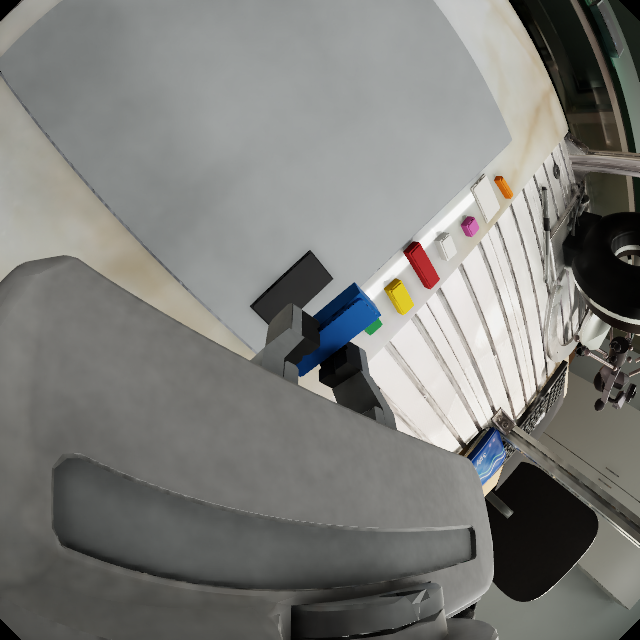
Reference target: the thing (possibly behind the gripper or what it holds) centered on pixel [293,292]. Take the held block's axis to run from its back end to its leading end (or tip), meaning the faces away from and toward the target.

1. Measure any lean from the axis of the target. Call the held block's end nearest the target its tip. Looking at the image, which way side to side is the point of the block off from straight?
Right

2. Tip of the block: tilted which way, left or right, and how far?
12° to the right

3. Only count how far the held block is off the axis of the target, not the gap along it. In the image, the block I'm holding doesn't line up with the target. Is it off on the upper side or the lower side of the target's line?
upper

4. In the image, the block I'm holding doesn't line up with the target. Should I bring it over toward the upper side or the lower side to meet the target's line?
lower

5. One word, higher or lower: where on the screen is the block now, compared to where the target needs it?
higher

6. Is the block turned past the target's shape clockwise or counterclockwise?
counterclockwise

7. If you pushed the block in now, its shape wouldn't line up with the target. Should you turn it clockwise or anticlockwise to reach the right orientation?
Turn it clockwise.

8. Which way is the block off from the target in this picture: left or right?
left

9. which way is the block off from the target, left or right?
left

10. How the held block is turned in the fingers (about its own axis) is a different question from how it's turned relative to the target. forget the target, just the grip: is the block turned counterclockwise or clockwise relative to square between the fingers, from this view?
clockwise

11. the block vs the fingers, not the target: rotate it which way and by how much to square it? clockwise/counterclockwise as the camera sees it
counterclockwise, 8°

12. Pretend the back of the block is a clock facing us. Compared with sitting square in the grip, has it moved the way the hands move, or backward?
It has moved the way the hands move, 8°.

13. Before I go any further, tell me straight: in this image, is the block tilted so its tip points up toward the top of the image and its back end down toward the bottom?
Yes

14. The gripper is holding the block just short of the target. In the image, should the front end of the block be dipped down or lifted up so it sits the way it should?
down

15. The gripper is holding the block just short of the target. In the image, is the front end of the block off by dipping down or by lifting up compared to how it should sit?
up
